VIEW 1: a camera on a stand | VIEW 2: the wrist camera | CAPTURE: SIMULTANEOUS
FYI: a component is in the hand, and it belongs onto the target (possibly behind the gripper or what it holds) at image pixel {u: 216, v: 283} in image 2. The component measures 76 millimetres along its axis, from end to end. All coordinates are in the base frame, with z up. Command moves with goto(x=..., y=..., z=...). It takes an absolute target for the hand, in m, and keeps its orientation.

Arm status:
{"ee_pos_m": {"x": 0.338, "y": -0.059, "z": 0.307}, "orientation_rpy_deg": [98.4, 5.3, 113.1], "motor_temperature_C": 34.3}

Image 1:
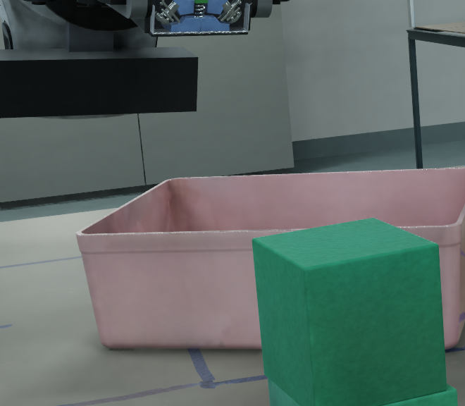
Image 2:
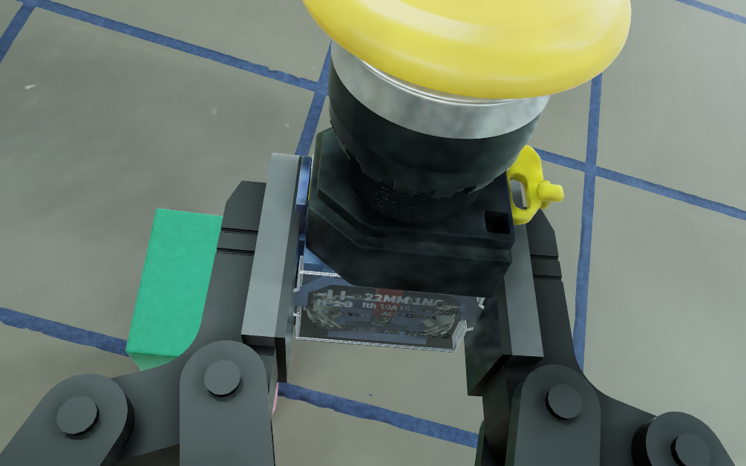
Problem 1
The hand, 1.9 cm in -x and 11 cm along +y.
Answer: goto(x=0.319, y=0.051, z=0.307)
